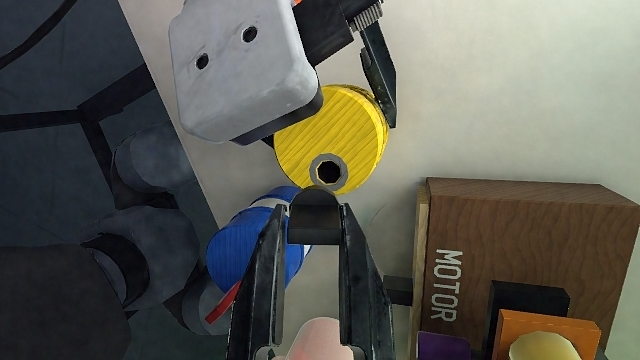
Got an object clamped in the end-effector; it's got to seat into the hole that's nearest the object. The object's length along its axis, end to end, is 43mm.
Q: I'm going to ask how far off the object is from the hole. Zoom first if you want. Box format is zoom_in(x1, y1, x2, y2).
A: zoom_in(250, 140, 360, 250)
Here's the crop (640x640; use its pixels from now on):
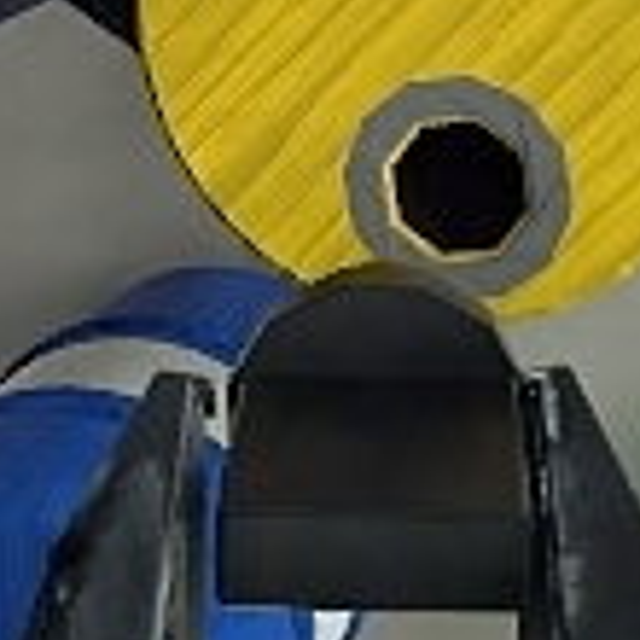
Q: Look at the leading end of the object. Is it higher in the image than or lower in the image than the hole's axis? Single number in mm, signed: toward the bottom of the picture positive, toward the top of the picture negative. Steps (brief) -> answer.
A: Leading end at [384, 309], hole at [456, 190]
Gap along the axis ≈ 24.0 mm
Pushed straight in, it lands at [449, 230]
Its miss has a component of 40.6 px toward the bottom of the picture
Scale that way ≈ 10.01 px/mm
Offset = 40.6 / 10.01 = 4.1 mm
So: +4.1
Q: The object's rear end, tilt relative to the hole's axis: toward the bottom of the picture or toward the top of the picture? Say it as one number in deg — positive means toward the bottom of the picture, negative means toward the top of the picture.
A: +3
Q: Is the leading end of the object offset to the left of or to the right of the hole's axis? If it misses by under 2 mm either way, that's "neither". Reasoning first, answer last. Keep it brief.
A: Leading end at [384, 309], hole at [456, 190]
Gap along the axis ≈ 24.0 mm
Pushed straight in, it lands at [449, 230]
Its miss has a component of 7.3 px to the left
Scale that way ≈ 10.17 px/mm
Offset = 7.3 / 10.17 = 0.7 mm
So: neither
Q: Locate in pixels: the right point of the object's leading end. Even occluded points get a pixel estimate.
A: [445, 308]
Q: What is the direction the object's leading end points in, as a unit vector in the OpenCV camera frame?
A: [0.01, -0.33, 0.94]
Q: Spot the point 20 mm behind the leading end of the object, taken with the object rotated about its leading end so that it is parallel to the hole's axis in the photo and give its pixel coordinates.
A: [313, 394]
